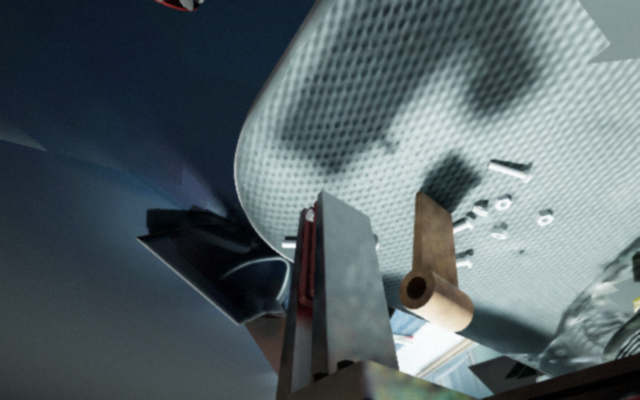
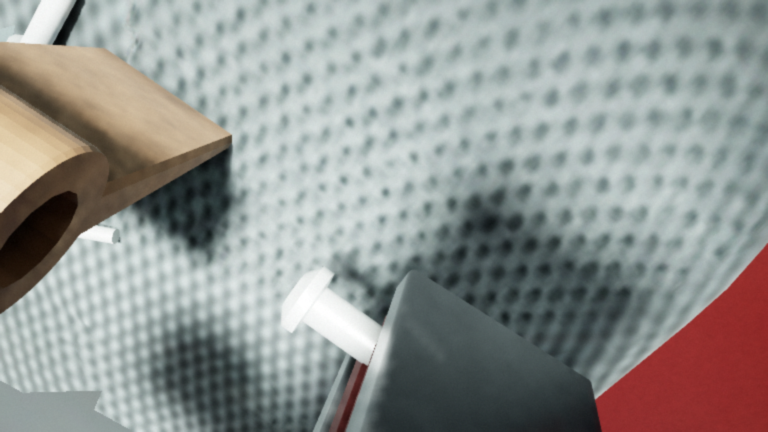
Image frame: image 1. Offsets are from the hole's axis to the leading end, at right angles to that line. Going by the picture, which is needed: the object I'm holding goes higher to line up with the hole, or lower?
lower
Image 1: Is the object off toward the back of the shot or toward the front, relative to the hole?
Toward the back
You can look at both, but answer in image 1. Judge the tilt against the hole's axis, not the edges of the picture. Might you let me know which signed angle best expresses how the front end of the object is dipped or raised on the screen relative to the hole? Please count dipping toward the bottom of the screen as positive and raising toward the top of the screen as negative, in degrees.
-6°
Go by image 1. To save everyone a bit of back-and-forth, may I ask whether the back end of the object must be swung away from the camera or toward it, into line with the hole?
Away
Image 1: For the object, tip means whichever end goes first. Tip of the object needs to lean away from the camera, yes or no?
No
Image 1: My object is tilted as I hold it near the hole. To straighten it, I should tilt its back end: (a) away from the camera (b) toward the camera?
a
